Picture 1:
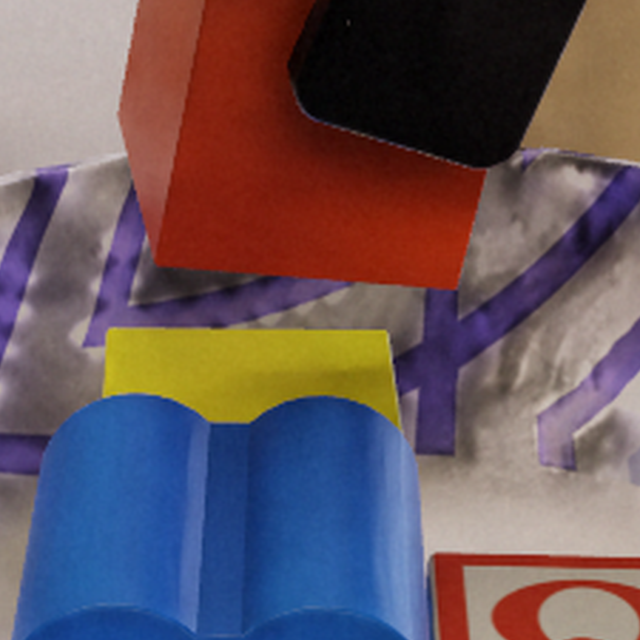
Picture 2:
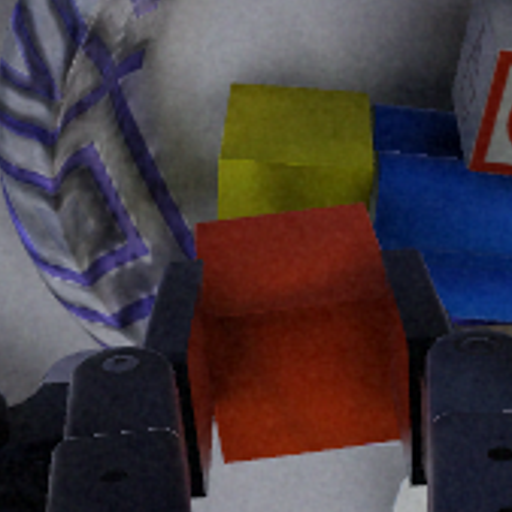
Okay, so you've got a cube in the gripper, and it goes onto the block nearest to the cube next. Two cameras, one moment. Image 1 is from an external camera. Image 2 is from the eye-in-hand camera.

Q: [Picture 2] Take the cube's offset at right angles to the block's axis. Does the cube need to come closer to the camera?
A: No.
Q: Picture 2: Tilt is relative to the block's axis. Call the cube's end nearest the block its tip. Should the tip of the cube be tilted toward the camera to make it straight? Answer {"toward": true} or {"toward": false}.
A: {"toward": true}
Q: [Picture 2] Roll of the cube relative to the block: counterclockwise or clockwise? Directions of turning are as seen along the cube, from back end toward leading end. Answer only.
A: Counterclockwise
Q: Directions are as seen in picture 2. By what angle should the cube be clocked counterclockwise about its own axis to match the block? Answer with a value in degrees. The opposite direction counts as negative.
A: -8
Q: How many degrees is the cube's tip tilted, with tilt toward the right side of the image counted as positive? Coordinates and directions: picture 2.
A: -6°
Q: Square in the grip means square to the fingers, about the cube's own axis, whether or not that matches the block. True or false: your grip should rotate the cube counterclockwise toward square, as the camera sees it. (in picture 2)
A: False
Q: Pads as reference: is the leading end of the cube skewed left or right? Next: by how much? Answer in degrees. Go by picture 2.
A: Left, 4 degrees
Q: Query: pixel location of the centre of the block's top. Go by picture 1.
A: [250, 388]
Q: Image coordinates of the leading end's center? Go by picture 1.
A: [281, 201]
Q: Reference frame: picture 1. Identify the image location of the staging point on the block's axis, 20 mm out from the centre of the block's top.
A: [253, 200]
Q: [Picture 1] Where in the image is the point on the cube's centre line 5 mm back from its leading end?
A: [291, 156]
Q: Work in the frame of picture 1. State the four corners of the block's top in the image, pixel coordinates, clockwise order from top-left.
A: [104, 324], [389, 326], [408, 458], [98, 456]
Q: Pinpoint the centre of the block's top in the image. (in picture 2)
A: [291, 225]
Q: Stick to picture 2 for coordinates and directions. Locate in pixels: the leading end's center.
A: [287, 283]
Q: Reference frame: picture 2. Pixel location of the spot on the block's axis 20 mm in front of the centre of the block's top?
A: [289, 295]
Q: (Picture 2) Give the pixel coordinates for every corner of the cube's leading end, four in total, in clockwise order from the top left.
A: [194, 222], [364, 201], [372, 337], [216, 358]
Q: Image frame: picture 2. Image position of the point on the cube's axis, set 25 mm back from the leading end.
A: [302, 369]
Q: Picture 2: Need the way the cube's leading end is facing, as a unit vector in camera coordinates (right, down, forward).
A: [-0.16, -0.49, 0.86]
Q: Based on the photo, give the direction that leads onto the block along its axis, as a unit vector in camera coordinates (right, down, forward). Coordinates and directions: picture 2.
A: [-0.04, -0.63, 0.78]
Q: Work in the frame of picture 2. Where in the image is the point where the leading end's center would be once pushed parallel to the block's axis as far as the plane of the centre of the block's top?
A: [289, 214]
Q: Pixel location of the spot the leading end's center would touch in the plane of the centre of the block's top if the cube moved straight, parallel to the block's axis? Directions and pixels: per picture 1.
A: [277, 386]
